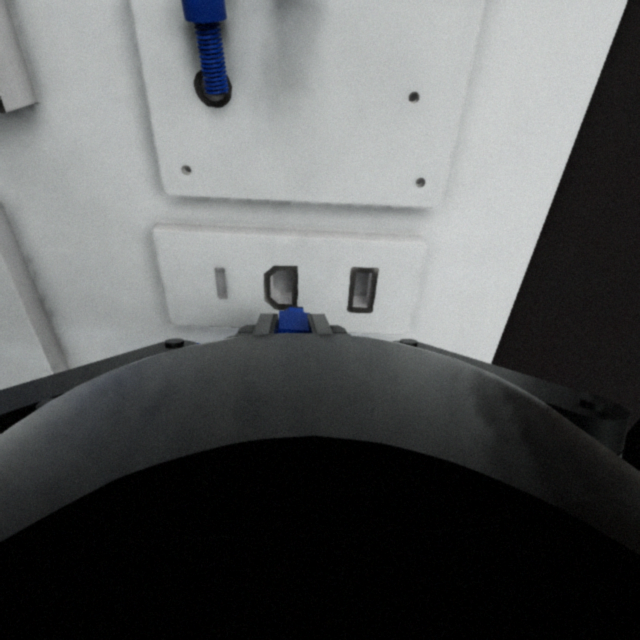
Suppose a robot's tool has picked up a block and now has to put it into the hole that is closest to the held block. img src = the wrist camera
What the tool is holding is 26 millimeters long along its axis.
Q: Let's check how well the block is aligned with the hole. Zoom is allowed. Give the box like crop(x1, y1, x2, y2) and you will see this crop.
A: crop(220, 230, 350, 360)
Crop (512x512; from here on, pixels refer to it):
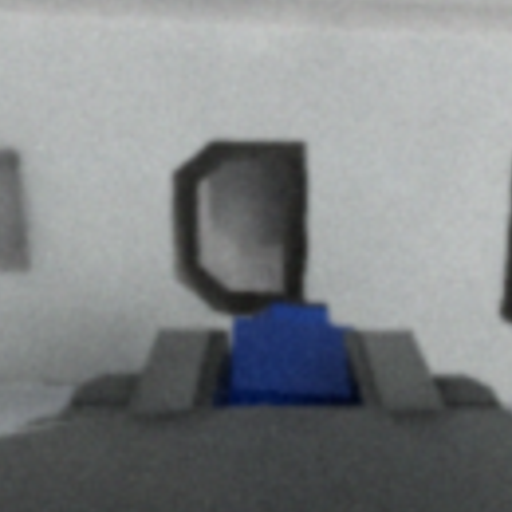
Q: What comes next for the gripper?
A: Tilt the block's tail end 3 degrees left and 11 degrees farther from the camera, pivoting on its leading end. Shift the block 6.9 mm left and 3.6 mm closer to the camera. Then guide it straight in.
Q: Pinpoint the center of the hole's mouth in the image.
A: x=240, y=228
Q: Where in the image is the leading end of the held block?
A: x=283, y=369
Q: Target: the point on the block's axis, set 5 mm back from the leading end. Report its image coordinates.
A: x=283, y=390
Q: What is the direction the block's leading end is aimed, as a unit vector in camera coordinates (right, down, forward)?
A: [-0.06, -0.43, 0.90]
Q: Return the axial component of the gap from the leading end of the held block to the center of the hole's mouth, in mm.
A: 21.0 mm
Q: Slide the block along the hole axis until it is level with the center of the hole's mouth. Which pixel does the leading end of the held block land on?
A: x=296, y=263
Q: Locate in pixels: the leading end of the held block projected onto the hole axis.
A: x=222, y=333
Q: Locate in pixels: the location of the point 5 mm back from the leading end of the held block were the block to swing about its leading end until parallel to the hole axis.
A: x=280, y=398
